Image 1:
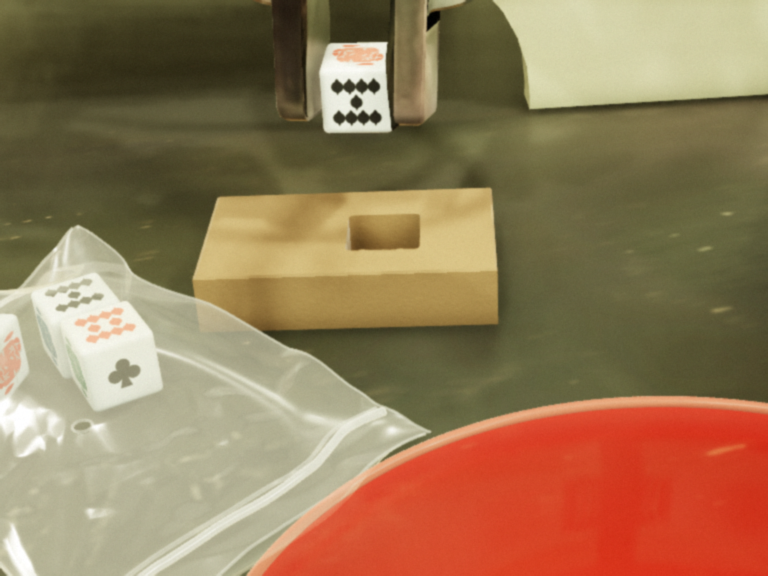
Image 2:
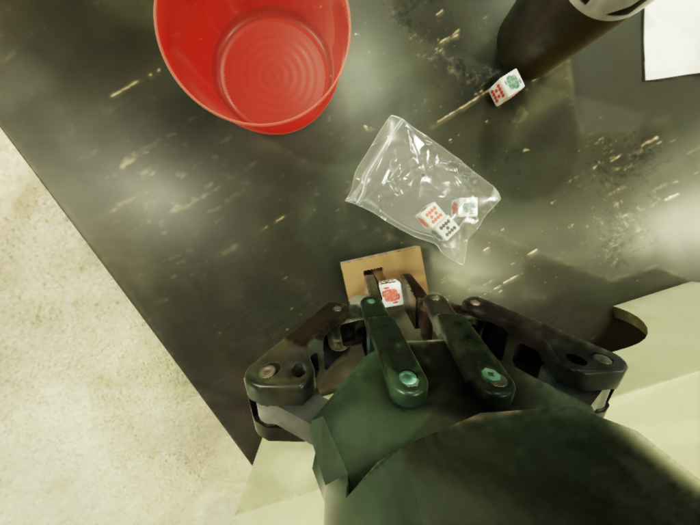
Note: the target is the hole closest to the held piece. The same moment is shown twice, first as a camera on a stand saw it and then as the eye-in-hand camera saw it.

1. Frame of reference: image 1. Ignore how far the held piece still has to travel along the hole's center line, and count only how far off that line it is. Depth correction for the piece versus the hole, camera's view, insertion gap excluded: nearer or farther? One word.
nearer

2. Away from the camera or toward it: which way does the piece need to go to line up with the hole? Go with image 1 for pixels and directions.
toward

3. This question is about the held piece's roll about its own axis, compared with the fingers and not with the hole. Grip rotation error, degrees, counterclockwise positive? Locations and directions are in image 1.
+8°

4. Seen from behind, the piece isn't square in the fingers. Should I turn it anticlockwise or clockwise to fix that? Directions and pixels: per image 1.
clockwise

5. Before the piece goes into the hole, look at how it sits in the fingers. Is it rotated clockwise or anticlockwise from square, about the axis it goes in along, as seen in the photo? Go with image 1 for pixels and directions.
It's rotated anticlockwise from square.

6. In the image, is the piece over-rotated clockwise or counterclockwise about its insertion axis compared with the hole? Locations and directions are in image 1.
clockwise

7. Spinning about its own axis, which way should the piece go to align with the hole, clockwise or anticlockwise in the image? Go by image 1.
It should go anticlockwise.

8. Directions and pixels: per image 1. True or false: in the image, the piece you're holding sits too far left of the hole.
True
